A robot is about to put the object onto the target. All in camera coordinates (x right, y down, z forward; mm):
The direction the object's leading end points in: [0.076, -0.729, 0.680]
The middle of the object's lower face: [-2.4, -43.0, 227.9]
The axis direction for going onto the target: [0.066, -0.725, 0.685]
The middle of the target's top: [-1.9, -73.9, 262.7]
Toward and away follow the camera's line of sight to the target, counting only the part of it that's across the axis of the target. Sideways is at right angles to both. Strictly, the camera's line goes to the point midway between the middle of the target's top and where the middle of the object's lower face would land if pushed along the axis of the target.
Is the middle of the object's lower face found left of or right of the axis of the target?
Right
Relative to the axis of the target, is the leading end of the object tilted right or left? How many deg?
Right, 0.5°
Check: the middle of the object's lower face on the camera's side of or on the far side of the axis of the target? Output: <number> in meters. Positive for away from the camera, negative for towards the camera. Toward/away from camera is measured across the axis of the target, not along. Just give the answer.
-0.0042
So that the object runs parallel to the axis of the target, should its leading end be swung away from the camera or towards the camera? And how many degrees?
Away, 0.4°
